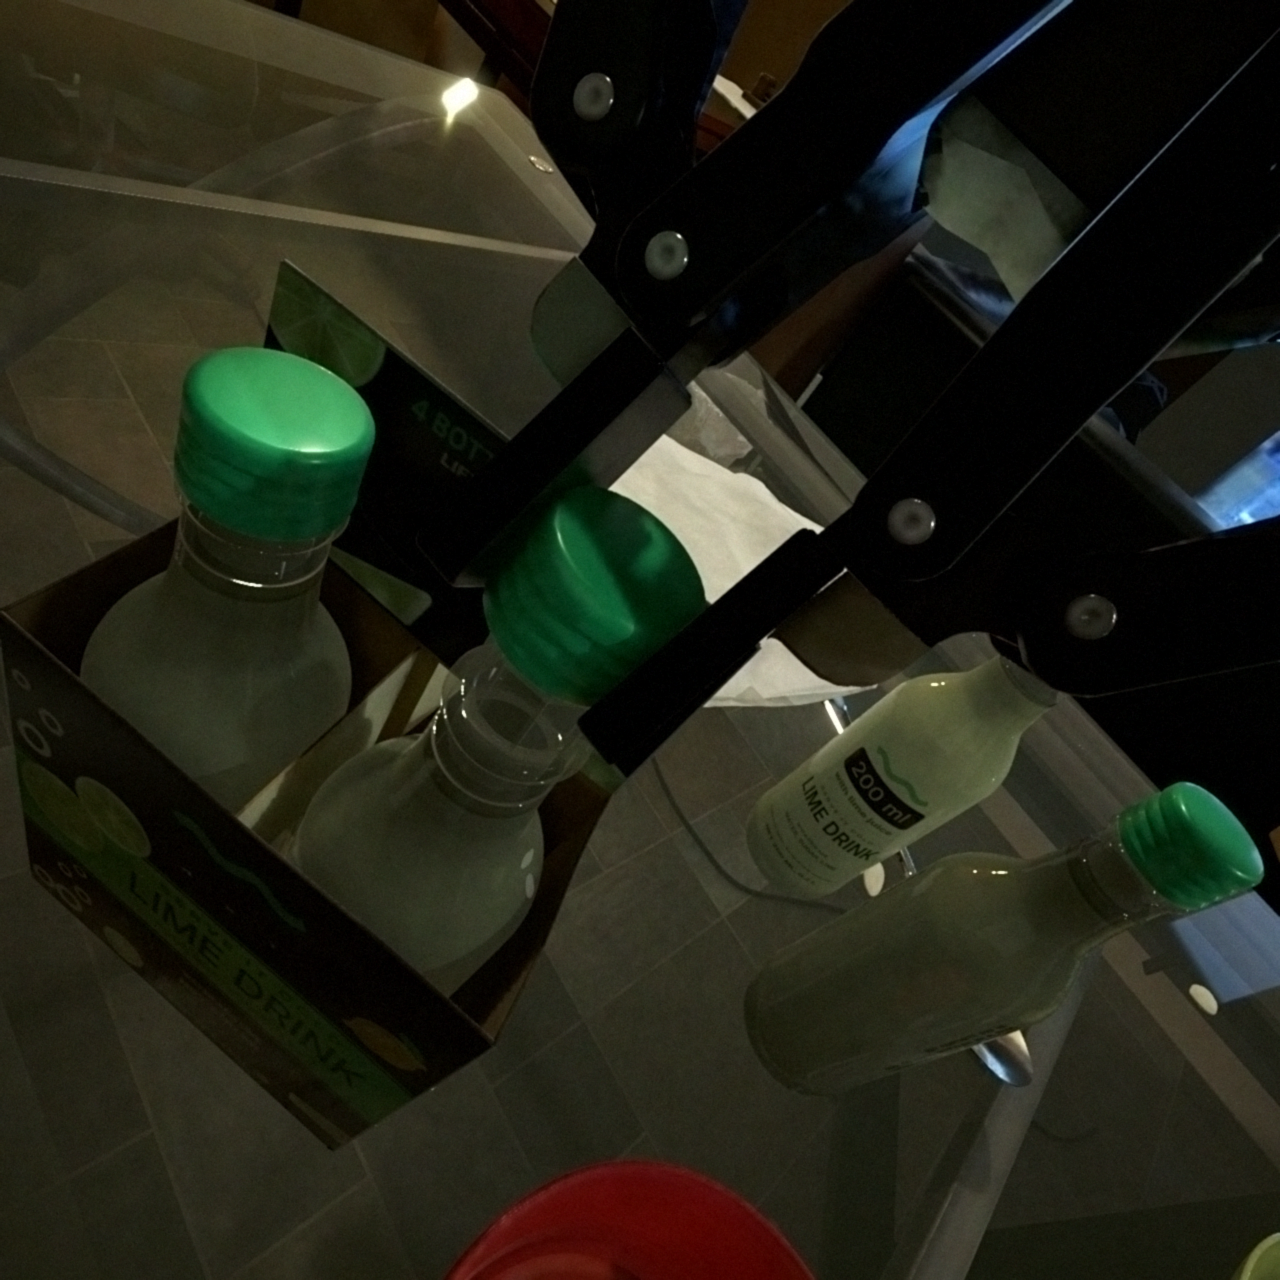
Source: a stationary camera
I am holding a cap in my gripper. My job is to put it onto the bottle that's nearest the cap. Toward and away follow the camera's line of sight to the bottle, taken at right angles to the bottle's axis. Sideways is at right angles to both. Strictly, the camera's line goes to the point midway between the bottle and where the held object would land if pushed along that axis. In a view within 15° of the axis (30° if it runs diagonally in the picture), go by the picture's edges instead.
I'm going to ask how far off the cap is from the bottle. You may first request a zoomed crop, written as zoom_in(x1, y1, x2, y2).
zoom_in(410, 490, 670, 750)
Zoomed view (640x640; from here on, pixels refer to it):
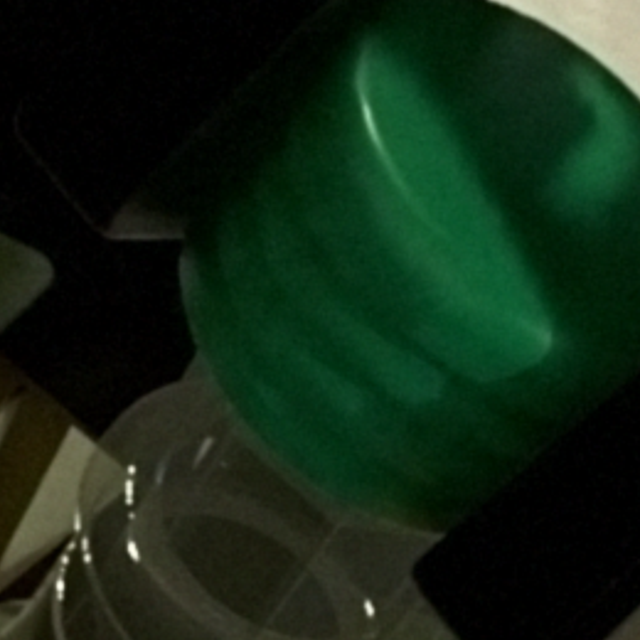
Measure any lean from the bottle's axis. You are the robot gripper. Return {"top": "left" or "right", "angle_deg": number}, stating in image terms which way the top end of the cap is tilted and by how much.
{"top": "right", "angle_deg": 7}
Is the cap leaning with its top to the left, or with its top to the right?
Top to the right
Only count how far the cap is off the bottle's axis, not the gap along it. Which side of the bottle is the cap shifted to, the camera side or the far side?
The camera side, 0.6 mm.
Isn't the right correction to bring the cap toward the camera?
No
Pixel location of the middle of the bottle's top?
(377, 397)
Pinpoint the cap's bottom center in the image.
(379, 346)
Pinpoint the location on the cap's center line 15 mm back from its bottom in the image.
(529, 184)
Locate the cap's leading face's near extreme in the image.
(287, 481)
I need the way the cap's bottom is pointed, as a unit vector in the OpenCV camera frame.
[-0.58, 0.56, 0.60]
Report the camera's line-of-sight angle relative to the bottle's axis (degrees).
46 degrees
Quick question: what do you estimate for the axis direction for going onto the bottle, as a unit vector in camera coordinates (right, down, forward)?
[-0.47, 0.60, 0.64]
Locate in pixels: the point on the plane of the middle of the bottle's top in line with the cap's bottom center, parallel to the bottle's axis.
(351, 388)
